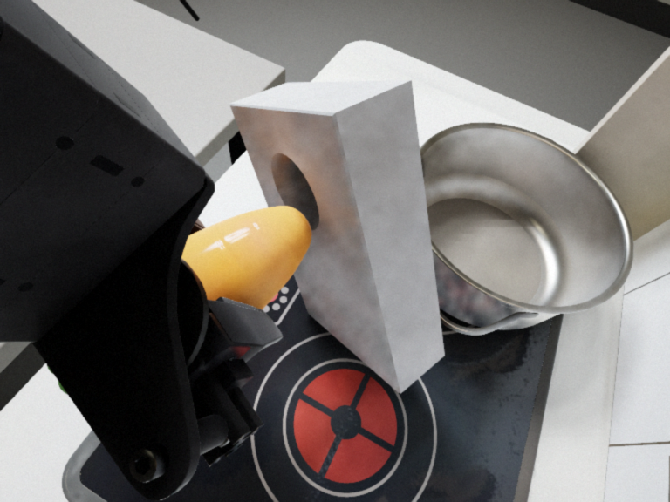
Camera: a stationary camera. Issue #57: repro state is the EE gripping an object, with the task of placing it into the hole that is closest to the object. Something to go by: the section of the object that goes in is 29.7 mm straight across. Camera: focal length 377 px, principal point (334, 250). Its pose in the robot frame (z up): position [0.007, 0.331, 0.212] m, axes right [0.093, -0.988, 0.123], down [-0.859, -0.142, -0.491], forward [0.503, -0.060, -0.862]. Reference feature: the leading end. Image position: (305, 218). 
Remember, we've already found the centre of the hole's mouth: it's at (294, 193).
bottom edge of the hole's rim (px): (313, 230)
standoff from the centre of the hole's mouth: 3.0 mm
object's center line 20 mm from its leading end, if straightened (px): (256, 245)
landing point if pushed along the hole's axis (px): (312, 215)
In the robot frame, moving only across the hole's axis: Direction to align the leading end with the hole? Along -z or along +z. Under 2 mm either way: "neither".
neither
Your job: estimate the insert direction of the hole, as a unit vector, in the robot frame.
[0.68, -0.73, 0.00]
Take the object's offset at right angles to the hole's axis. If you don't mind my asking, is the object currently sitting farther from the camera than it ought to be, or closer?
closer
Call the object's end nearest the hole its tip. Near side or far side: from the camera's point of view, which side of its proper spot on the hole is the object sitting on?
Near side
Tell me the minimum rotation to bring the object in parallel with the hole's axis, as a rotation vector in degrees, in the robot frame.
[9, 8, -1]
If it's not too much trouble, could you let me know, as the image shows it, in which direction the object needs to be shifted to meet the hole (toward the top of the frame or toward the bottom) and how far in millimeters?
Toward the top of the frame, 10.0 mm
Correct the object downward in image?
No
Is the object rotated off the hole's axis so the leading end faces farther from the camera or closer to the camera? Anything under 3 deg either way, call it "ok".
closer
